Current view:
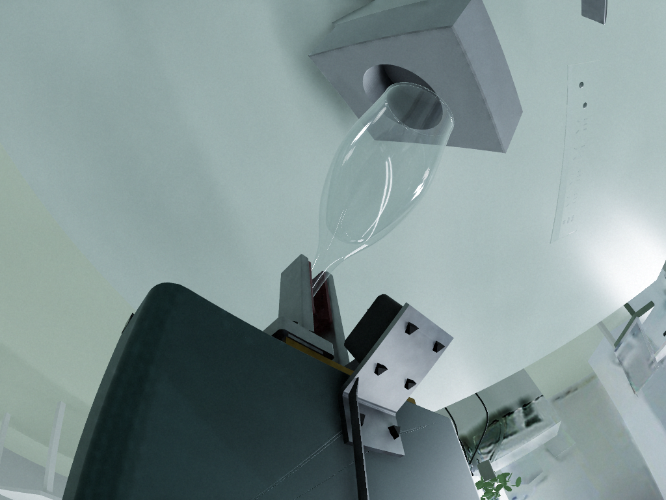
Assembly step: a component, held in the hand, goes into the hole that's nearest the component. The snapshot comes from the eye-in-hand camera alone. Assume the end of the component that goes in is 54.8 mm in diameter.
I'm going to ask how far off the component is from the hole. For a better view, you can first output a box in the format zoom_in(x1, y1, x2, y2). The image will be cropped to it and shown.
zoom_in(220, 0, 570, 350)
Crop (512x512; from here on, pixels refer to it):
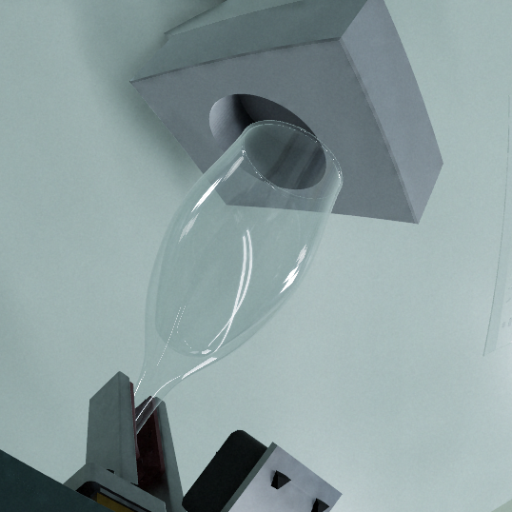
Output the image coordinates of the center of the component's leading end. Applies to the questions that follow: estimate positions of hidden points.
(291, 161)
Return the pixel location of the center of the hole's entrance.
(266, 144)
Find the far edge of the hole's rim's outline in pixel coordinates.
(248, 173)
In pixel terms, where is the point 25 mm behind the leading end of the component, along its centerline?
(266, 202)
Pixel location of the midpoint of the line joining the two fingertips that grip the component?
(127, 402)
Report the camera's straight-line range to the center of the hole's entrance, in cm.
23.9 cm
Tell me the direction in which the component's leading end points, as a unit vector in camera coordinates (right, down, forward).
[0.52, -0.84, 0.16]
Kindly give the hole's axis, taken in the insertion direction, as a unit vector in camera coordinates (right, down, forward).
[0.53, -0.83, 0.16]
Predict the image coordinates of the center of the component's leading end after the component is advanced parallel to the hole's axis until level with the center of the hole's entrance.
(297, 152)
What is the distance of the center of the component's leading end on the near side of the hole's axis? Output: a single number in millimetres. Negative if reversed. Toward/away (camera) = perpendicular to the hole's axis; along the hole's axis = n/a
+8.3
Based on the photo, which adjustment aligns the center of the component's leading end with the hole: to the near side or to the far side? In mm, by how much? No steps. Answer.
8.3 mm to the far side
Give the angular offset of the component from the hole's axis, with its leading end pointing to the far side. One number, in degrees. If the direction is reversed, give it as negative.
0
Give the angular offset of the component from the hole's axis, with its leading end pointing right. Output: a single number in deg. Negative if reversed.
0
